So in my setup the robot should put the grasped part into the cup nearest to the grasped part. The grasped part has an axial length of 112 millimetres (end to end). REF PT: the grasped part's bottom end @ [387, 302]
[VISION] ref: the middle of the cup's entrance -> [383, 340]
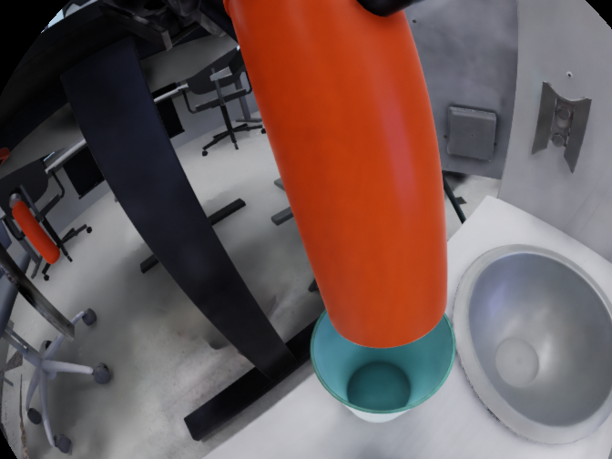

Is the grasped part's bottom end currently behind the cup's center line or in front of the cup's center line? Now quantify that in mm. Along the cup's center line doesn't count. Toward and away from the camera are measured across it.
behind, 5.6 mm
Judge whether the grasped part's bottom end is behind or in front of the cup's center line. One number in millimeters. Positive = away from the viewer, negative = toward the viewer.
5.6
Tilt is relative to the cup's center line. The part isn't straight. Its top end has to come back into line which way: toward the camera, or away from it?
toward
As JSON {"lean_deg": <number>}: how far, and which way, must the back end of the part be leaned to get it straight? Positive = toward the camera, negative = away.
{"lean_deg": 13}
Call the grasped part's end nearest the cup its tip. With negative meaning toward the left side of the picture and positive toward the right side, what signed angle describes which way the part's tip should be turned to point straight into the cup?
-9°
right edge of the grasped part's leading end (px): [446, 297]
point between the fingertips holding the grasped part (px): [355, 38]
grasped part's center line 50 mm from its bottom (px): [349, 121]
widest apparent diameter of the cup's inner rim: 139 px
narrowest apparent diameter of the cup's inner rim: 123 px
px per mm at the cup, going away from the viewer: 2.7
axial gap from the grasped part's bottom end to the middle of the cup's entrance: 13.8 mm
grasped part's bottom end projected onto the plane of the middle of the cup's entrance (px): [385, 325]
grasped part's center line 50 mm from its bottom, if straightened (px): [388, 125]
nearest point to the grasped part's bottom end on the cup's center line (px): [385, 318]
